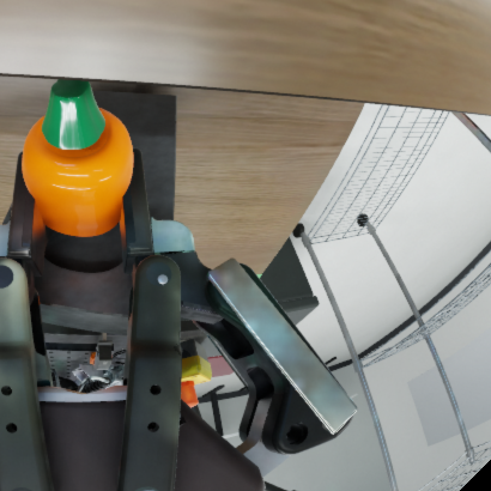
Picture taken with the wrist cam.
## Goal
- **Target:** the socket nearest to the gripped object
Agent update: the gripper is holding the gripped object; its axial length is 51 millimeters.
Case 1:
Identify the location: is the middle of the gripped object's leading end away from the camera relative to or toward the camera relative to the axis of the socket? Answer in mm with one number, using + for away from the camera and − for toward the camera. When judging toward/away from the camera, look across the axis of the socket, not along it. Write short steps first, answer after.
Leading end at (81, 198), socket at (86, 233)
Gap along the axis ≈ 17.1 mm
Pushed straight in, it lands at (84, 227)
Its miss has a component of 5.8 px away from the camera
Scale that way ≈ 2.06 px/mm
Offset = 5.8 / 2.06 = 2.8 mm
Answer: 2.8
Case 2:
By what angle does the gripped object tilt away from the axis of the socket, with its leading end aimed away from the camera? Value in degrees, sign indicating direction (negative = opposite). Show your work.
If it were straight, the gripped object would be seen about 42° from end-on
It's seen about 31° from end-on
Its rear end leans 42 - 31 = 11° toward the camera, so its leading end points away from the camera
Answer: 11
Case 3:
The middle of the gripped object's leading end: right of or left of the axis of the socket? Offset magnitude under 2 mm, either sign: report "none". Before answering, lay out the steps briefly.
Leading end at (81, 198), socket at (86, 233)
Gap along the axis ≈ 17.1 mm
Pushed straight in, it lands at (84, 227)
Its miss has a component of 1.1 px left
Scale that way ≈ 2.63 px/mm
Offset = 1.1 / 2.63 = 0.4 mm
Answer: none
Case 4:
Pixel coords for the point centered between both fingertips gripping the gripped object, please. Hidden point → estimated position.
(80, 166)
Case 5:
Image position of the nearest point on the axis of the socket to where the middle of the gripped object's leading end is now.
(83, 204)
